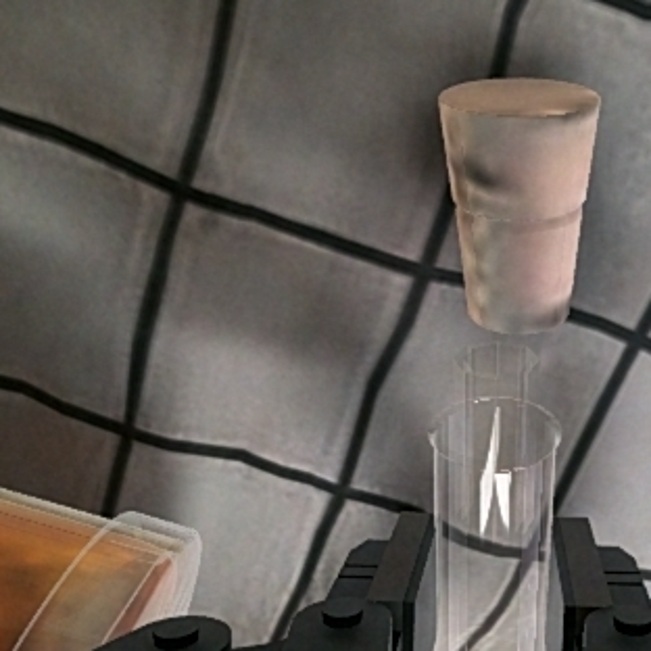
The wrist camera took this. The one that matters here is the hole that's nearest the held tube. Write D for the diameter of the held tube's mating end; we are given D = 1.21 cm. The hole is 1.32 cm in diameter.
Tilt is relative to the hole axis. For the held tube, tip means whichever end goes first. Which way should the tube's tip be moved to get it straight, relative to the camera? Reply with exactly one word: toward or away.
toward

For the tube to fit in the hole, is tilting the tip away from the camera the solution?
No

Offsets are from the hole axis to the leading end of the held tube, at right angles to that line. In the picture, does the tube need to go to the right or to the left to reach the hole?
It needs to go to the right.
